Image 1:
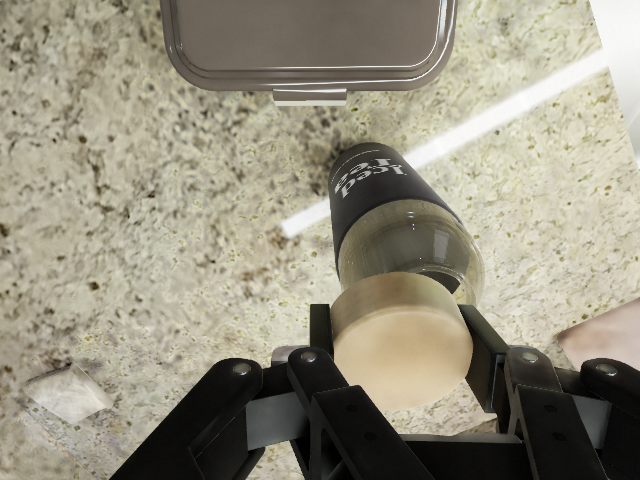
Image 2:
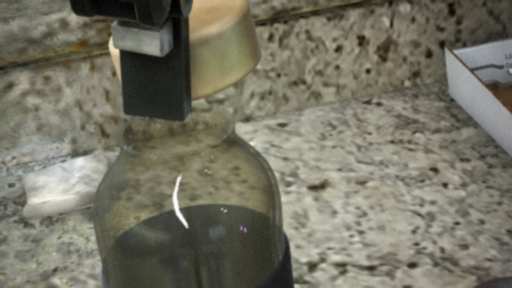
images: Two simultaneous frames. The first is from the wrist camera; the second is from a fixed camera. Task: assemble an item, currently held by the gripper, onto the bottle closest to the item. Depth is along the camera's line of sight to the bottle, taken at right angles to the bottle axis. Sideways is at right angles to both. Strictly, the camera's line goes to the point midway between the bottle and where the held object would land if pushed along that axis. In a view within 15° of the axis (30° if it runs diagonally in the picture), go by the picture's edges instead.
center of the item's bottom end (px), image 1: (391, 322)
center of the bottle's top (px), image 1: (426, 311)
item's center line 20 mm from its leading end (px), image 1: (400, 362)
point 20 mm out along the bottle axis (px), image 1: (438, 340)
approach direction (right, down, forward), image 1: [-0.01, -0.37, 0.93]
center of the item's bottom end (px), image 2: (194, 75)
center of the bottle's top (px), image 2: (176, 128)
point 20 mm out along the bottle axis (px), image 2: (167, 75)
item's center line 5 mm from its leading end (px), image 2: (190, 62)
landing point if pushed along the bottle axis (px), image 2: (199, 107)
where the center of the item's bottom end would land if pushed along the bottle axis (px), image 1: (386, 306)

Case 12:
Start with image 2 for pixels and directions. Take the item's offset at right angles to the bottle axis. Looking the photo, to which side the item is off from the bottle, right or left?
Right

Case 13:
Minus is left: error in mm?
9 mm

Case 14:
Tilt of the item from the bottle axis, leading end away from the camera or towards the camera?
towards

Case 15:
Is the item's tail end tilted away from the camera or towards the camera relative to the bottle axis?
away

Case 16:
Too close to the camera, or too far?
Too far.

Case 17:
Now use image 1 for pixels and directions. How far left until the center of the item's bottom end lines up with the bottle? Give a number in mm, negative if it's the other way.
-14

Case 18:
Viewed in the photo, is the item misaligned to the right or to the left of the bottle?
Left
